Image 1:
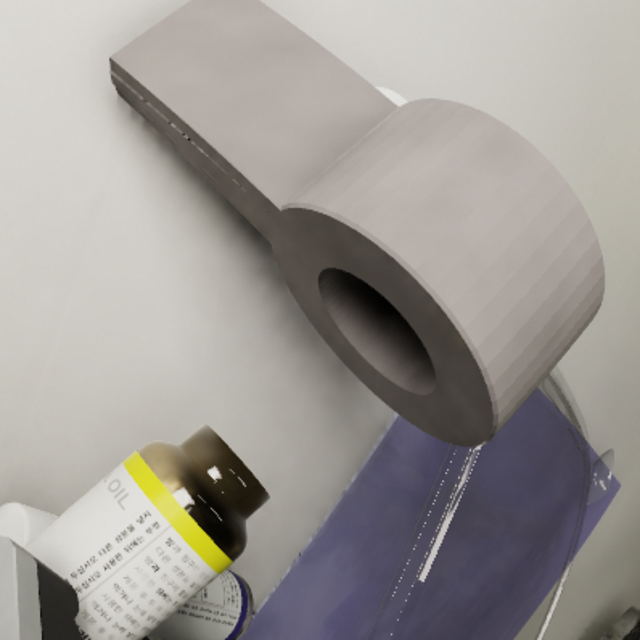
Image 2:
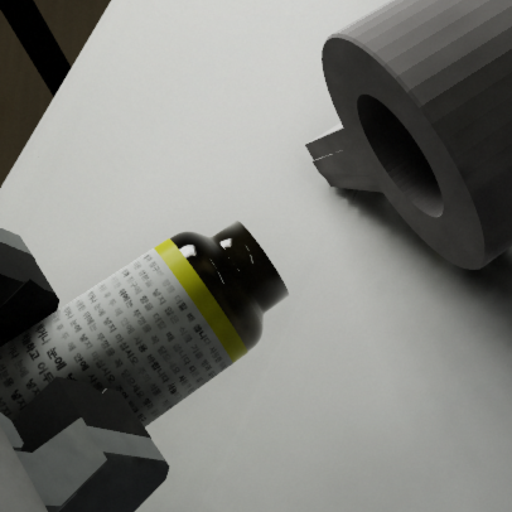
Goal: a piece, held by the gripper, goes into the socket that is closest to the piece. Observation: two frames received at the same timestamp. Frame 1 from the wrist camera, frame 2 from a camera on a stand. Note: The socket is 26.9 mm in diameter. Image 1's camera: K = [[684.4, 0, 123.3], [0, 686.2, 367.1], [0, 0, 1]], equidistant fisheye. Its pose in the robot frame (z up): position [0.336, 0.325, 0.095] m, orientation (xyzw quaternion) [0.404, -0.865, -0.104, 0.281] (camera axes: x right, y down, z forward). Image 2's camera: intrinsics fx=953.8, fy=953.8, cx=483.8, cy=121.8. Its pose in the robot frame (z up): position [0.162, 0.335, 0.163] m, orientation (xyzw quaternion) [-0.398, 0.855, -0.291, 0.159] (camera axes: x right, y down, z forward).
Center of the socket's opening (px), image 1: [375, 333]
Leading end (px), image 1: [237, 460]
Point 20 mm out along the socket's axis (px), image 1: [288, 414]
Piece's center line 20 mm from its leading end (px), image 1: [142, 543]
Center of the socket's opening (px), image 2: [399, 156]
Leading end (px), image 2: [262, 258]
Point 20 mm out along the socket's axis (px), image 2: [308, 215]
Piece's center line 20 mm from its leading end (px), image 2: [160, 328]
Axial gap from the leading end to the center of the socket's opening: 30.8 mm
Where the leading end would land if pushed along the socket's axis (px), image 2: [404, 165]
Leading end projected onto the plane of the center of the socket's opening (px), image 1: [372, 335]
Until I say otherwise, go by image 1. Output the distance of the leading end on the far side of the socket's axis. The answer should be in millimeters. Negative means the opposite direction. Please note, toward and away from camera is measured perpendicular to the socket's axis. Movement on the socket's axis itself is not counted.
1.9
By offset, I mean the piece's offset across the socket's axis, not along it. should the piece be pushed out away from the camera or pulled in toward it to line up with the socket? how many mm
pulled in toward the camera, 1.9 mm
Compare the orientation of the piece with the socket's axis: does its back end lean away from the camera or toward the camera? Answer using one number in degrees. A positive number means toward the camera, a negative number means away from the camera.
-1
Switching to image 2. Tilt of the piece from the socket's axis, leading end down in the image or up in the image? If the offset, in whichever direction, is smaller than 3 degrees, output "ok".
ok
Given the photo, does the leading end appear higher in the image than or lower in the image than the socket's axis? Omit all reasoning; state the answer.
Lower
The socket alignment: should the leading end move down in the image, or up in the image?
Up
